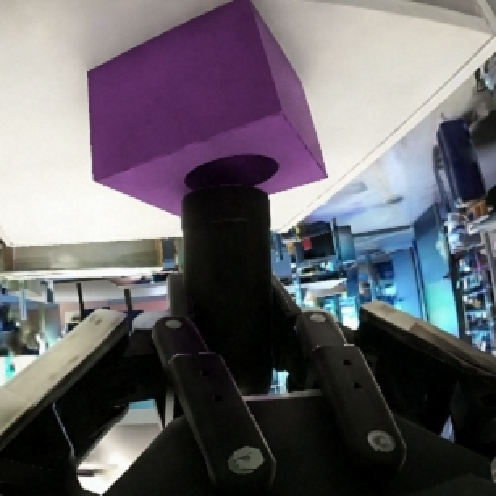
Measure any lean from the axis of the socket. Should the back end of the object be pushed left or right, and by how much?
Right, 6°
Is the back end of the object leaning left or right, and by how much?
Left, 6°
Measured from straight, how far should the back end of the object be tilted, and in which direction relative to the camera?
4°, toward the camera
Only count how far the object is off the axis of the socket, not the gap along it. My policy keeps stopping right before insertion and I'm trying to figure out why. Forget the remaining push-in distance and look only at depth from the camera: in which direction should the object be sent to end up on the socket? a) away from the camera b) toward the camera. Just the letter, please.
b
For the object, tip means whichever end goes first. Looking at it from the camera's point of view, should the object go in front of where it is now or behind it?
front
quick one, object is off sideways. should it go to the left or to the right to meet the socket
to the right
